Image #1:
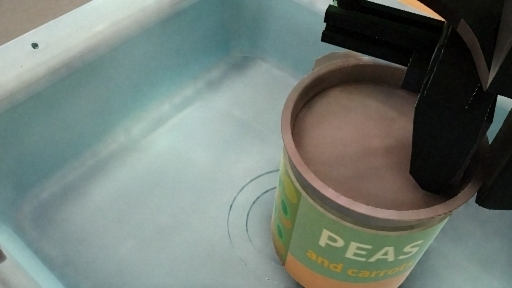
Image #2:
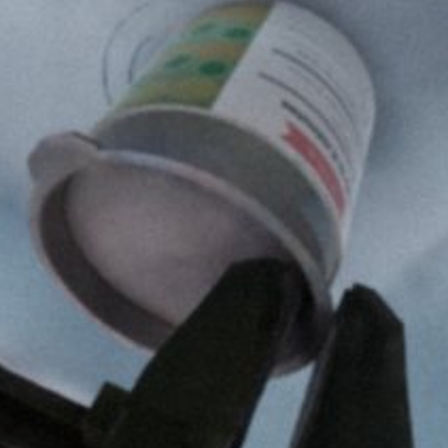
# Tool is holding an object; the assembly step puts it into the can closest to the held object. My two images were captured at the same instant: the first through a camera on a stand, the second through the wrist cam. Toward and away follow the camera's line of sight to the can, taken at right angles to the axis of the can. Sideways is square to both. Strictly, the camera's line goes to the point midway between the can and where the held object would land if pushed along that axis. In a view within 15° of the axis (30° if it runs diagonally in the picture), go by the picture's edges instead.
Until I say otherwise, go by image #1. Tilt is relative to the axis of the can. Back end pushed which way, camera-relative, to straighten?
Away from the camera.
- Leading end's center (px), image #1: (376, 147)
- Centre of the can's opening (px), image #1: (373, 154)
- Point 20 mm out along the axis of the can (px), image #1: (389, 115)
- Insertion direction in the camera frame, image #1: [-0.06, 0.64, 0.77]
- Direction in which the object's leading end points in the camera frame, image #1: [-0.02, 0.61, 0.80]
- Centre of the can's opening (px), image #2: (195, 229)
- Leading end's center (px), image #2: (187, 245)
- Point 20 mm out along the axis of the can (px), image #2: (160, 295)
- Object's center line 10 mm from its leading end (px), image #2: (169, 280)
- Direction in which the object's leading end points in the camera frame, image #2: [0.39, -0.63, 0.67]
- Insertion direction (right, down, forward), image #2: [0.37, -0.60, 0.71]
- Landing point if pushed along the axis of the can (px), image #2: (194, 231)
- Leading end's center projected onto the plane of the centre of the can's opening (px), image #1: (373, 156)
